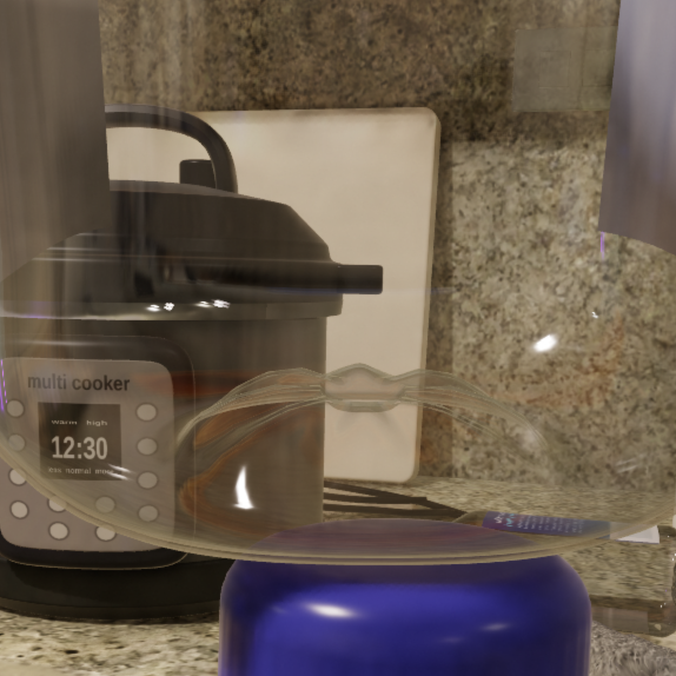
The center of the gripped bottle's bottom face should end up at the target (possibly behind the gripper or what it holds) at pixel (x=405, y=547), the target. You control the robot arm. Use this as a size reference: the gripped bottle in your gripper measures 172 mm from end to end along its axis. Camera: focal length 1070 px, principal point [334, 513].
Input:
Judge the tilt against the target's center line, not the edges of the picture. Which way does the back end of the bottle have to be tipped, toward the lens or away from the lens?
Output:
Away from the lens
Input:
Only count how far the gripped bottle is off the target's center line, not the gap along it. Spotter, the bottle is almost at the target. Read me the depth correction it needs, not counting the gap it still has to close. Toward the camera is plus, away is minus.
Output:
+12.8 mm
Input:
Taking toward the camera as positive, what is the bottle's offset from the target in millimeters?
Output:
-12.8 mm
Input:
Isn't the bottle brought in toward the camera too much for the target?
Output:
No
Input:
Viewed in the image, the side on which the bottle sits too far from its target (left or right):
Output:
Left
